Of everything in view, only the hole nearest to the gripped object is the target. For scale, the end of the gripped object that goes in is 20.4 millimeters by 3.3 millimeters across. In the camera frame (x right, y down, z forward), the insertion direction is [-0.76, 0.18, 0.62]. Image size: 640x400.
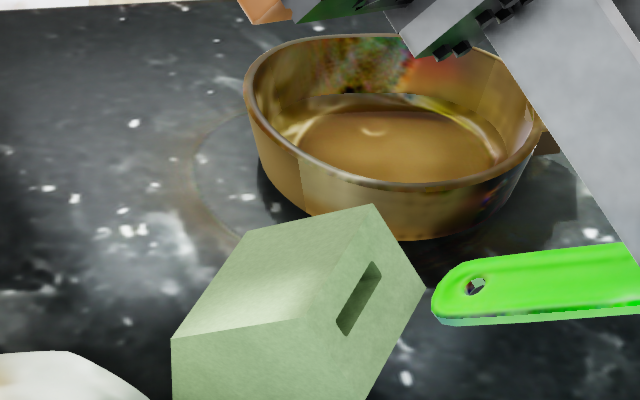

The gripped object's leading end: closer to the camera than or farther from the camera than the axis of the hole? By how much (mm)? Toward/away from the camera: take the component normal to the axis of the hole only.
farther, 13 mm

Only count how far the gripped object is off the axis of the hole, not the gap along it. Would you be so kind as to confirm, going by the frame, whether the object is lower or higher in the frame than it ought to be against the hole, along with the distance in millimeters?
Lower, 2 mm

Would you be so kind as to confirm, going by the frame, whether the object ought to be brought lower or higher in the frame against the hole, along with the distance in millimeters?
Higher, 2 mm

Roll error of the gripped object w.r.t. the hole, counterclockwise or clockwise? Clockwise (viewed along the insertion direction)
counterclockwise

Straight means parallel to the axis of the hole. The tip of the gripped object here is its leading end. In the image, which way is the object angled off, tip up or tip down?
Tip up

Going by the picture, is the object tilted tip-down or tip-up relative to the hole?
tip-up

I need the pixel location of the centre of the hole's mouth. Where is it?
(359, 298)

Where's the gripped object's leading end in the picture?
(436, 295)

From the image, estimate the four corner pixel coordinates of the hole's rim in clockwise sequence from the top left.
(372, 259), (382, 275), (346, 338), (334, 321)

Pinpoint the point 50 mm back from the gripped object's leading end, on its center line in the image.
(628, 277)

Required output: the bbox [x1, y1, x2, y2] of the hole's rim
[334, 259, 382, 338]

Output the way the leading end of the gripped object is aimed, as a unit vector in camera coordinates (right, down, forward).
[-0.78, 0.12, 0.62]

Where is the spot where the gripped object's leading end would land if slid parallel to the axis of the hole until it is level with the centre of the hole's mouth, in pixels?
(394, 302)
